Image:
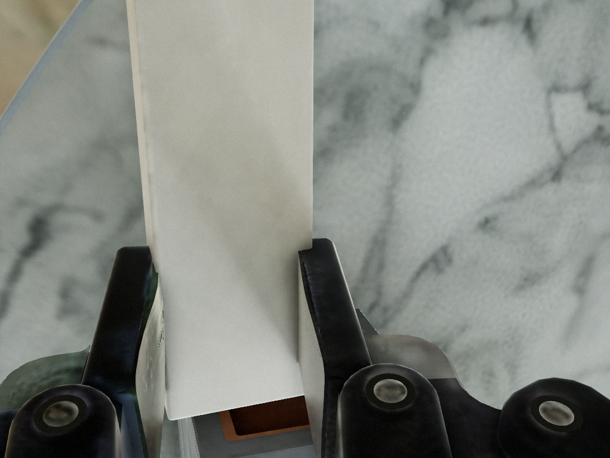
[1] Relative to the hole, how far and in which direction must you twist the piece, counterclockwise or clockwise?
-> Twist it 3° clockwise.

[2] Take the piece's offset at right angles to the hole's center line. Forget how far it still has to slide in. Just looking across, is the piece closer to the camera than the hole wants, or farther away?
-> closer

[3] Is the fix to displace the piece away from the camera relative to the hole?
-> Yes

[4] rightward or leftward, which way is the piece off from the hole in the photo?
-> leftward

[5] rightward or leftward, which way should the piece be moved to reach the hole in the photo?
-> rightward

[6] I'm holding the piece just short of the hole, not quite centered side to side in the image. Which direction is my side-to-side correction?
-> Rightward.

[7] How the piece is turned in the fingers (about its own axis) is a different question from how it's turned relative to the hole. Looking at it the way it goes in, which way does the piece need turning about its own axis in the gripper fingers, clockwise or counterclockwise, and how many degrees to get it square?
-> 12° clockwise

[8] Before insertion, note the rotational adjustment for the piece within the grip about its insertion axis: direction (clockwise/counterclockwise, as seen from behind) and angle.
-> Clockwise, 12°
